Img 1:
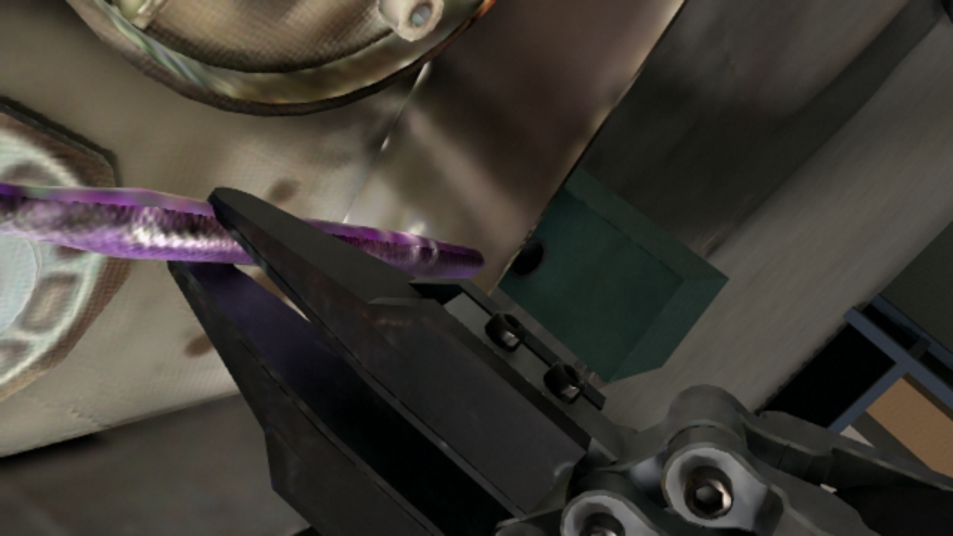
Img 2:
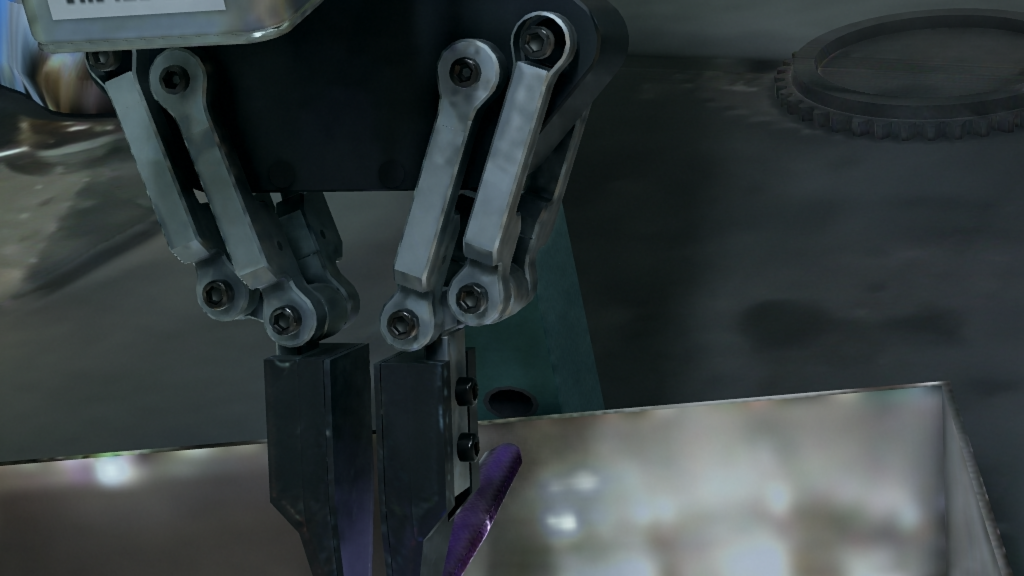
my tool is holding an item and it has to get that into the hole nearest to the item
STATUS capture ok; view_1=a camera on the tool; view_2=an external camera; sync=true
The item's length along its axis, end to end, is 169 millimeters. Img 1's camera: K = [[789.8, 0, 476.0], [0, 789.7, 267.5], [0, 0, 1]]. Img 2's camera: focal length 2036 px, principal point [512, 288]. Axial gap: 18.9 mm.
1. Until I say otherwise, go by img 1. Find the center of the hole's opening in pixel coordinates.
[527, 258]
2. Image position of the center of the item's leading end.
[479, 265]
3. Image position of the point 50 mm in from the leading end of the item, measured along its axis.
[350, 251]
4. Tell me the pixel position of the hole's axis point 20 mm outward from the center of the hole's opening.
[486, 256]
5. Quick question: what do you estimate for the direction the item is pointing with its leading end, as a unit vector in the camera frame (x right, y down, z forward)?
[0.46, 0.05, 0.89]
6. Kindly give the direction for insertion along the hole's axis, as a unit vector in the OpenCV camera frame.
[0.53, 0.01, 0.85]
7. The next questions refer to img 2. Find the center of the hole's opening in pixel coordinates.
[510, 403]
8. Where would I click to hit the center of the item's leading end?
[510, 447]
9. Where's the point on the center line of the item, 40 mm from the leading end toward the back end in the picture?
[456, 540]
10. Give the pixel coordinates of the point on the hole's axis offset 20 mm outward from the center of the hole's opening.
[493, 447]
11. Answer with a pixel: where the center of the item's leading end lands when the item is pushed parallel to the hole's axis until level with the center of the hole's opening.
[525, 405]
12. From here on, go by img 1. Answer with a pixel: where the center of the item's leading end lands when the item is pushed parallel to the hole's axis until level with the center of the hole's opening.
[518, 266]
